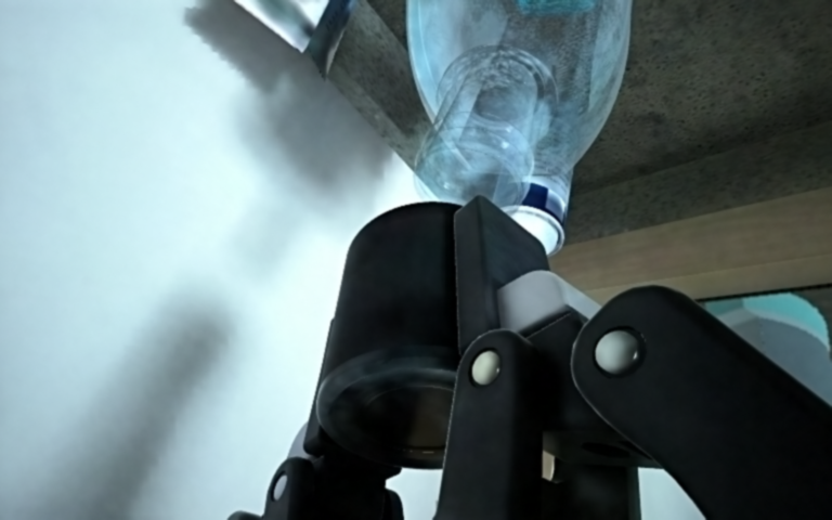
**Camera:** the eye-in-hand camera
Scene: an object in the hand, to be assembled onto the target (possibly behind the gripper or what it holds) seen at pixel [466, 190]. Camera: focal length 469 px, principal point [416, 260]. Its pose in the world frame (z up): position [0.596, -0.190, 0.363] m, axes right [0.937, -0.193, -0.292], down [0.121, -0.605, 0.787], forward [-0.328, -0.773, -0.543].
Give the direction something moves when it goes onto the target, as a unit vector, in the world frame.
[0.00, 0.00, -1.00]
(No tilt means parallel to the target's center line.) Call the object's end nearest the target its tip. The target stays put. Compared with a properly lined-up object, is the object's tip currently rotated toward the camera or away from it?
The tip is rotated 14.9° away from the camera.
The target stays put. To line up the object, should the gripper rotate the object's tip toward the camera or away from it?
Rotate the tip 14.9° toward the camera.
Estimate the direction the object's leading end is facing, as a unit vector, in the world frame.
[-0.27, -0.17, -0.95]
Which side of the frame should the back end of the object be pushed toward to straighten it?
Left
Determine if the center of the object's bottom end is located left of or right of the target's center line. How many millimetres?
left, 2 mm
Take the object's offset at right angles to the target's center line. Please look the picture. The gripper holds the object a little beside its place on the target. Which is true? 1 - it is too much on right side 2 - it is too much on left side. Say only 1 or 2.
2
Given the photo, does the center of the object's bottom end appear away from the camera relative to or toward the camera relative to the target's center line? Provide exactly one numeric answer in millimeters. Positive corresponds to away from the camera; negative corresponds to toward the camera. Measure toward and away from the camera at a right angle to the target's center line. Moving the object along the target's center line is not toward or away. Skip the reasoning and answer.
-7
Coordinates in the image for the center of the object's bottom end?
[430, 268]
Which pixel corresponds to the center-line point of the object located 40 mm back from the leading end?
[423, 414]
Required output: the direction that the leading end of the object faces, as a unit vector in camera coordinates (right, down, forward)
[0.06, -0.67, 0.74]
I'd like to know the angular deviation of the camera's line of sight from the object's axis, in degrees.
43.6 deg
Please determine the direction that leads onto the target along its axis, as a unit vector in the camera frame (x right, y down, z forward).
[0.29, -0.79, 0.54]
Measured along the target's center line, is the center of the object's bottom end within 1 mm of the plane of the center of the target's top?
no
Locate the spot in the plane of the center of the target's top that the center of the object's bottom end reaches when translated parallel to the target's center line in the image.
[463, 172]
